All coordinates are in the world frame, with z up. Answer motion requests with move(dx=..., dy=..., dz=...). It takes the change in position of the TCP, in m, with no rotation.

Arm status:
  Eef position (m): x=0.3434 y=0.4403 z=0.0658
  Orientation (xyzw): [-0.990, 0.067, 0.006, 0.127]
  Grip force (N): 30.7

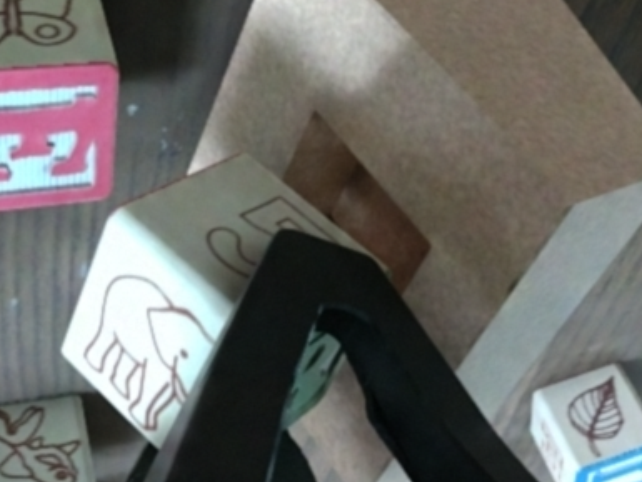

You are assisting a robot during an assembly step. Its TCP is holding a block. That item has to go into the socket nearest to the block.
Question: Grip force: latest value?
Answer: 30.7 N
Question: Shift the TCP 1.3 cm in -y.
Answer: move(dx=0.0000, dy=-0.0130, dz=0.0000)
